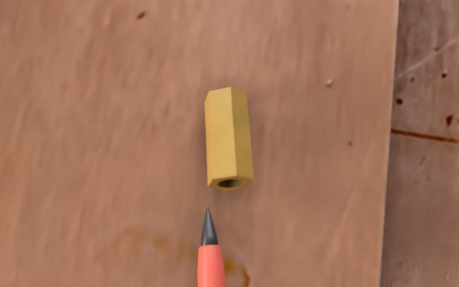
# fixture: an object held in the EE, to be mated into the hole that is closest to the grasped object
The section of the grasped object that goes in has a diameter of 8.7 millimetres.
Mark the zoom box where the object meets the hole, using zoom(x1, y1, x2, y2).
zoom(100, 97, 290, 287)
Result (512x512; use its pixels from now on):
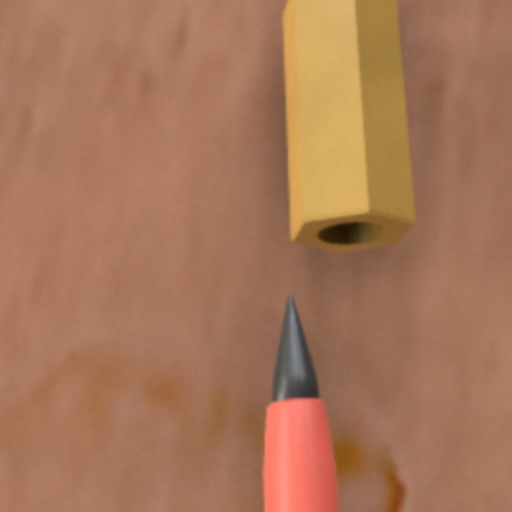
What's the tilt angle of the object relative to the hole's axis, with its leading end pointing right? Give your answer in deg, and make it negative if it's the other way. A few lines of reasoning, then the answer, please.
Leading end at (290, 296)
20 mm back along its center line: (299, 456)
If it were straight, that would be at (295, 456)
The difference has a component of 3.3 px right
At about 8.16 px/mm, that's 3.3 / 8.16 = 0.4 mm
Its back end leans asin(0.4 / 20) = 1° that way, so its leading end points left
Answer: -1
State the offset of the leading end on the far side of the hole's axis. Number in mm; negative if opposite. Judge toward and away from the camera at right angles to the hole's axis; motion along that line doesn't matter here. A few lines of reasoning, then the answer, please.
Leading end at (290, 296), hole at (352, 233)
Gap along the axis ≈ 9.4 mm
Pushed straight in, it lands at (287, 227)
Its miss has a component of 9.1 px towards the camera
Scale that way ≈ 2.3 px/mm
Offset = 9.1 / 2.3 = 4.0 mm
Answer: -4.0
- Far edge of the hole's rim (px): (352, 244)
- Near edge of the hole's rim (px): (353, 222)
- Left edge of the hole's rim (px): (316, 235)
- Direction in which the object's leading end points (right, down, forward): [-0.08, -0.92, 0.39]
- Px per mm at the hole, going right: 7.3
